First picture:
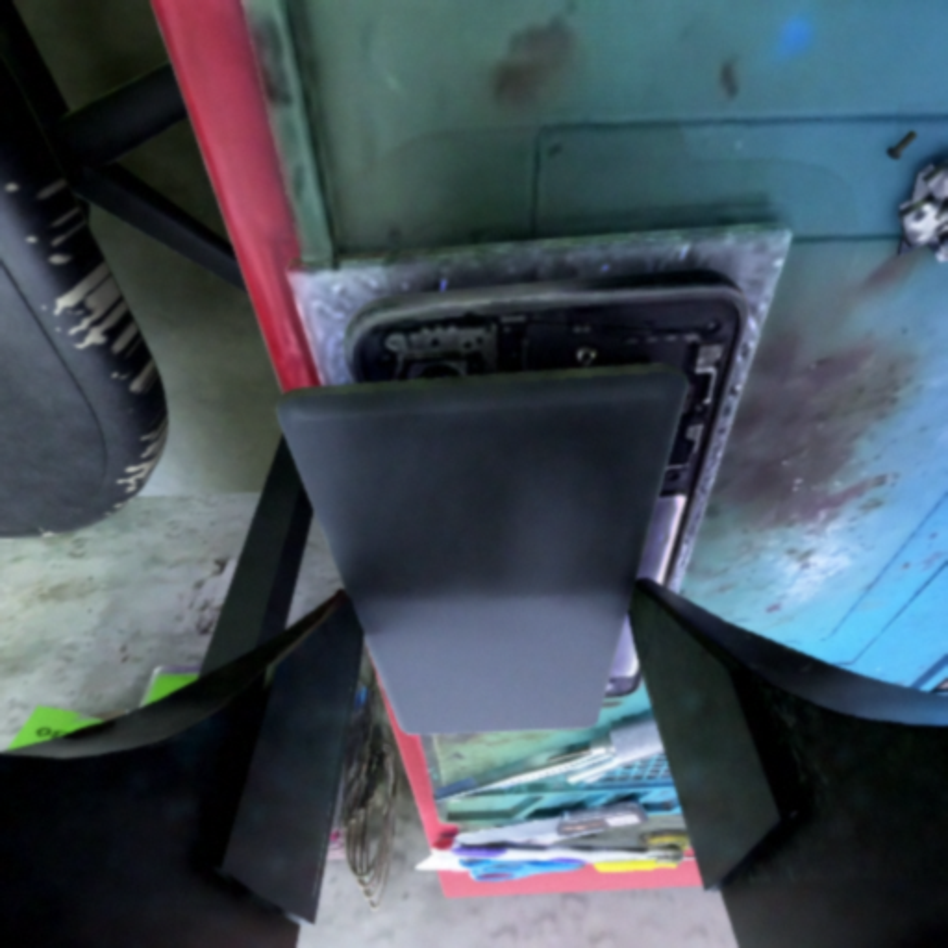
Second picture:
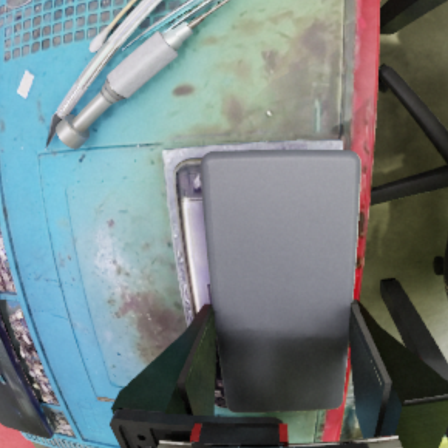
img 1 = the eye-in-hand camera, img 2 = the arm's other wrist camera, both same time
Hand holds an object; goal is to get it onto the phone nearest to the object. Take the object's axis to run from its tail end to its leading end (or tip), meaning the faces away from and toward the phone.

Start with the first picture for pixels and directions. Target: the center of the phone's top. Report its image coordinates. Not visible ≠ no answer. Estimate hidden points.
(544, 613)
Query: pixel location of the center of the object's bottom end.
(491, 614)
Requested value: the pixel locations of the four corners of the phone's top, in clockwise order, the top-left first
(405, 516), (691, 495), (638, 678), (446, 690)
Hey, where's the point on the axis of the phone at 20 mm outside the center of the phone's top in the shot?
(553, 679)
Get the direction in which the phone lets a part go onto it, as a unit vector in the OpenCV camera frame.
[-0.04, -0.69, 0.72]
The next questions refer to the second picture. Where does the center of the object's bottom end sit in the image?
(282, 305)
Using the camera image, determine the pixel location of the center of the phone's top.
(253, 282)
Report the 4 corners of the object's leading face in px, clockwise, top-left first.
(199, 151), (361, 149), (342, 407), (227, 411)
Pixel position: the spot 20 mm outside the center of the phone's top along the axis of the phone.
(250, 302)
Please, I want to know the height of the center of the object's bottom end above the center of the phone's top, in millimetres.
5.8 mm
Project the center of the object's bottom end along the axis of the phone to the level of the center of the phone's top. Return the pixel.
(282, 299)
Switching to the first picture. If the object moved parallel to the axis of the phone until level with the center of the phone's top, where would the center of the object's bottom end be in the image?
(490, 596)
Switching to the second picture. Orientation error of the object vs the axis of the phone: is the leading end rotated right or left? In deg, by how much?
left, 1°
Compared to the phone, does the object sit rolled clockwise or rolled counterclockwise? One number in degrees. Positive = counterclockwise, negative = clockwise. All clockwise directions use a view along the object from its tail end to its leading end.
-1
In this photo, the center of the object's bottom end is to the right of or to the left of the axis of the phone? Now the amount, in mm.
right, 16.0 mm
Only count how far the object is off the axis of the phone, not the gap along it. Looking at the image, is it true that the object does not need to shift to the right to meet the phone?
Yes
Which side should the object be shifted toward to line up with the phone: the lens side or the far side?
the lens side
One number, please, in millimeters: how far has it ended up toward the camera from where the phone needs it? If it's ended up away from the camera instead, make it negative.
-8.6 mm
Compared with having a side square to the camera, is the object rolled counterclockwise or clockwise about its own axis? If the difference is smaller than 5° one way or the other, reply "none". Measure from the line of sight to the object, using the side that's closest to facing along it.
none
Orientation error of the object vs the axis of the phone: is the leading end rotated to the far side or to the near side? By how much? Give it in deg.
far side, 1°
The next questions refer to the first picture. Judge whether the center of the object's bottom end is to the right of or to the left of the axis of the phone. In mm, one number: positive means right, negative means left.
-14.5
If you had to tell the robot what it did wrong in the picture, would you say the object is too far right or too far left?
I'd say it's too far left.
